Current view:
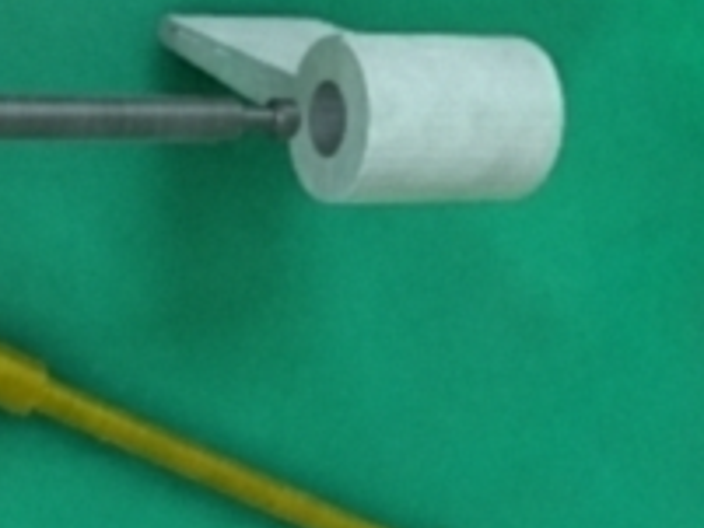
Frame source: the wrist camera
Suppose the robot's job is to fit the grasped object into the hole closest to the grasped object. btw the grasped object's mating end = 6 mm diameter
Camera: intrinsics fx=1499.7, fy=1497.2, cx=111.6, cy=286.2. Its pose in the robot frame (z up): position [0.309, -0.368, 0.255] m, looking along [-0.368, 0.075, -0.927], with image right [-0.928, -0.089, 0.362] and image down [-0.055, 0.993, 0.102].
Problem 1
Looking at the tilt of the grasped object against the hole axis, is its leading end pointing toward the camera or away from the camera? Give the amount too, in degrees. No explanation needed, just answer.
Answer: 5.5 deg away

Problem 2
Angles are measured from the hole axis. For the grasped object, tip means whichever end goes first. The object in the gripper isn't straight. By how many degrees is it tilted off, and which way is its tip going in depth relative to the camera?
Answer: 5.5°, tip away from the camera

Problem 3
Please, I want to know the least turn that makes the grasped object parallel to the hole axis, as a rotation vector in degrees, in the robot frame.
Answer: [-1, 5, 0]

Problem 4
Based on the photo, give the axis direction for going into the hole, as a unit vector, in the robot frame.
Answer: [-1.00, -0.10, 0.00]

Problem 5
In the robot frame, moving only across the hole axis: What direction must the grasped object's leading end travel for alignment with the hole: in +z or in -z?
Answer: -z

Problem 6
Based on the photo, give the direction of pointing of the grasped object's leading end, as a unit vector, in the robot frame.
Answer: [-0.99, -0.09, -0.10]
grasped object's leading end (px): (293, 118)
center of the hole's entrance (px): (326, 119)
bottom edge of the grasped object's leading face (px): (293, 140)
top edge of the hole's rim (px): (327, 79)
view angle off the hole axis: 60.7 deg
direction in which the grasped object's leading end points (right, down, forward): [0.89, -0.05, 0.45]
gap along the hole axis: 6.3 mm
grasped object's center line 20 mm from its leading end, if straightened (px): (164, 118)
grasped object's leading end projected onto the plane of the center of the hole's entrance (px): (332, 118)
